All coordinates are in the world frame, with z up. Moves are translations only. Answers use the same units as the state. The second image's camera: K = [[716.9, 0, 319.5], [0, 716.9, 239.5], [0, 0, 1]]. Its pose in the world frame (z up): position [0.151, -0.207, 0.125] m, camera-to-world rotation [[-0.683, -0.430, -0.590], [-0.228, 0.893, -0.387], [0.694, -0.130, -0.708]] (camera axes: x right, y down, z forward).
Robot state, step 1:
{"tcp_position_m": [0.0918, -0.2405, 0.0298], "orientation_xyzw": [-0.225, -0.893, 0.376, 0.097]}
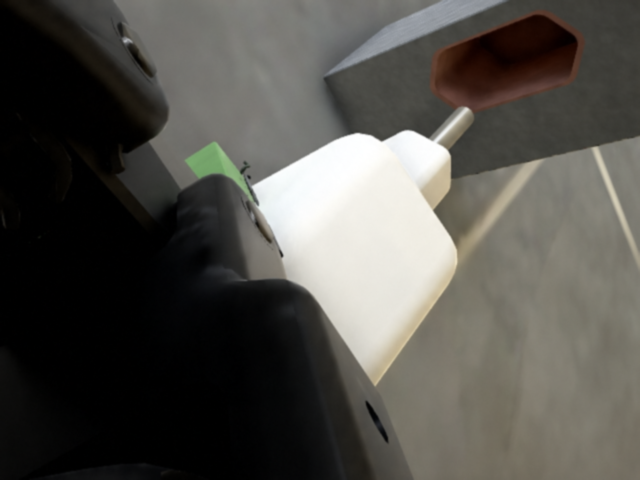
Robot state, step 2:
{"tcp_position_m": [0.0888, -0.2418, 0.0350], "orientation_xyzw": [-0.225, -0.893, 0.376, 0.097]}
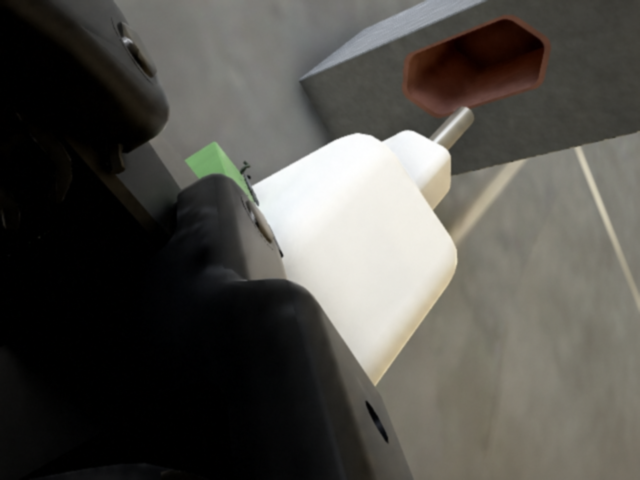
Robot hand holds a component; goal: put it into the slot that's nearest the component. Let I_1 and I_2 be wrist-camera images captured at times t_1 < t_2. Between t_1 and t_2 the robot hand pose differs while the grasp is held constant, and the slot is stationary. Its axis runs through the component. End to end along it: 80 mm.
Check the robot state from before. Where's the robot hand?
[0.0888, -0.2418, 0.0350]
